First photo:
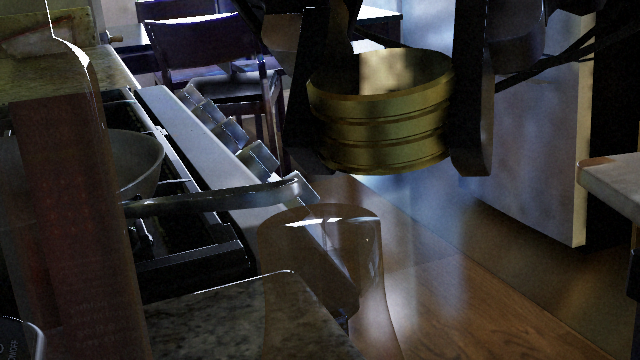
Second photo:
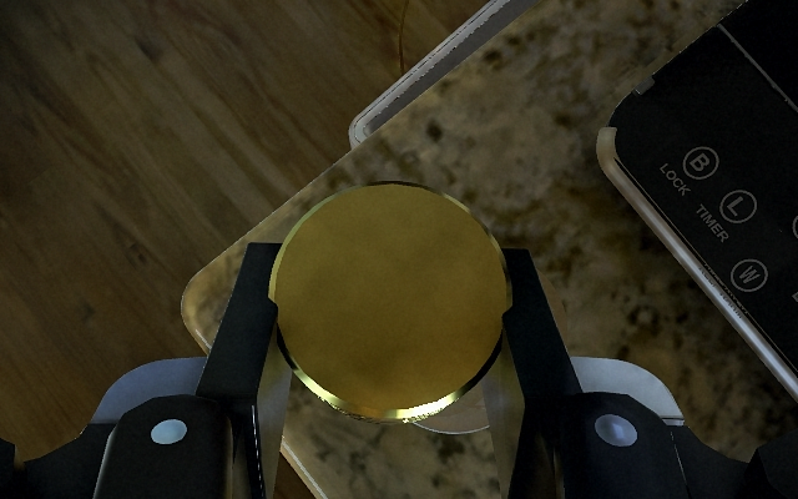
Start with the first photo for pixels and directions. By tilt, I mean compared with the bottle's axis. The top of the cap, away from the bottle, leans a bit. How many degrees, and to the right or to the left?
3.4° to the left
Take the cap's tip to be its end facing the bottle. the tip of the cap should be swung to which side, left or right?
left
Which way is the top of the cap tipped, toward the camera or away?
toward
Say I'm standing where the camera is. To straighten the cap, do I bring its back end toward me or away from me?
Away
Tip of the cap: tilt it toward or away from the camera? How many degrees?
Toward, 6.3°
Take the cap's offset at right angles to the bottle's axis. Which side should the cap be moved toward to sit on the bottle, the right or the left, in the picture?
left
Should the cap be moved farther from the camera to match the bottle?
Yes
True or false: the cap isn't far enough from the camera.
True
